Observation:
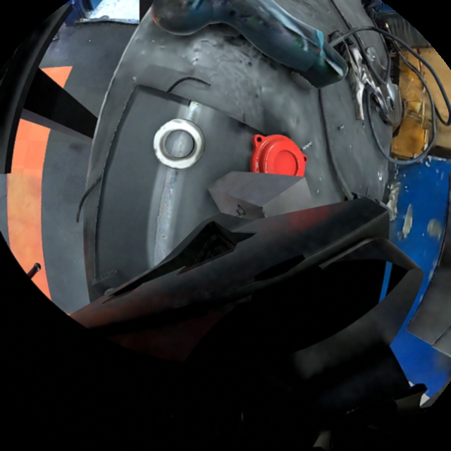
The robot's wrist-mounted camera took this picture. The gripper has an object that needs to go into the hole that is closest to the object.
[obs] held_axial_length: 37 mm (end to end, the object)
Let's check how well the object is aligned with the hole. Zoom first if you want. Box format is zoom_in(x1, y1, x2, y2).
zoom_in(190, 160, 290, 260)
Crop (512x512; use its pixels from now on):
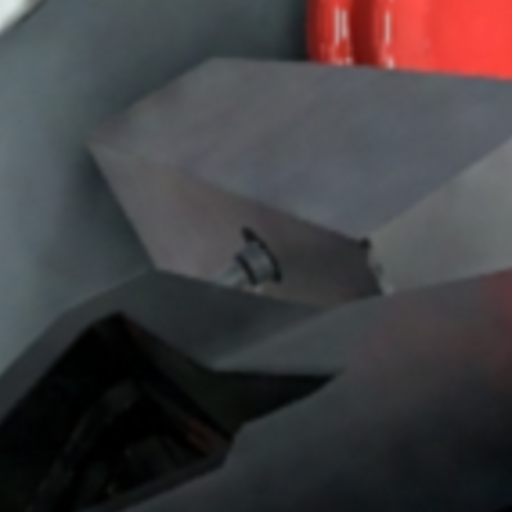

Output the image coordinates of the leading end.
(266,256)

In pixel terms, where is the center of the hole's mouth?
(261,254)

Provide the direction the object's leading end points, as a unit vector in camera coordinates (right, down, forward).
[0.83, -0.54, 0.13]

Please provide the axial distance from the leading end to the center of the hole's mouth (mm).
2 mm

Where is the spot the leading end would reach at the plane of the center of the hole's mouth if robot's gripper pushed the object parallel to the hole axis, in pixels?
(280,247)

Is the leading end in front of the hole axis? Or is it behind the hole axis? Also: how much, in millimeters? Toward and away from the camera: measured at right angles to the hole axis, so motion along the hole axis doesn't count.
In front, 8 mm

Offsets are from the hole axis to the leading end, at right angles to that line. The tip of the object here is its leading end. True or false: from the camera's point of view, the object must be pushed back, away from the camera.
True

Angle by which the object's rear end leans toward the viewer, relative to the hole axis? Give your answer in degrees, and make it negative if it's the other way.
0

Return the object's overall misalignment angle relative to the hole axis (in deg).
1 degree

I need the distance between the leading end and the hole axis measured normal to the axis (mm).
8 mm
